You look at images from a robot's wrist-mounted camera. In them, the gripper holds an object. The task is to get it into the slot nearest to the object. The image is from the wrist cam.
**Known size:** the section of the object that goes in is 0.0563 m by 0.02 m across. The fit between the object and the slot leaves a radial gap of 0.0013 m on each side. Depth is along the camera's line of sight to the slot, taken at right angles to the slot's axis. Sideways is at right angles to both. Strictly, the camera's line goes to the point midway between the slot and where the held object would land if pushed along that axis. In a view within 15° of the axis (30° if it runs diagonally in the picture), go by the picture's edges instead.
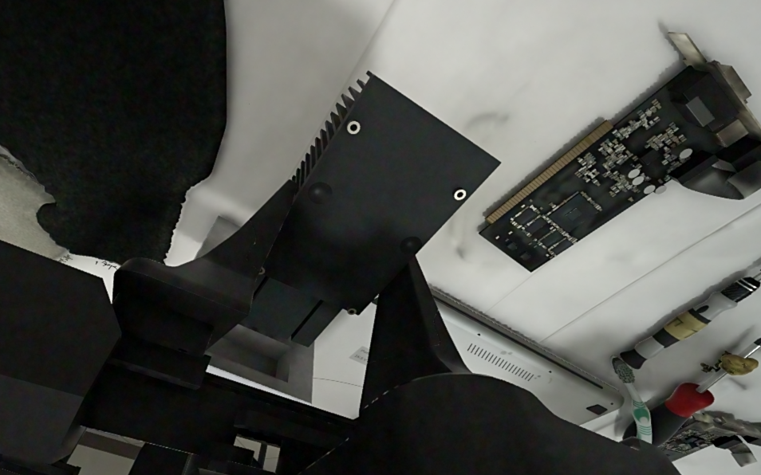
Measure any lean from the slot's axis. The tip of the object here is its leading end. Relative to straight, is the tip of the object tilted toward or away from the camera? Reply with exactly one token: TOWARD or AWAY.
TOWARD
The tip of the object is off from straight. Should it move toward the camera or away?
away
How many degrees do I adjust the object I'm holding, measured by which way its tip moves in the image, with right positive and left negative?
-3°
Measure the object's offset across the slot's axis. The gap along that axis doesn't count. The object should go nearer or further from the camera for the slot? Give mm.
Nearer, 16 mm.
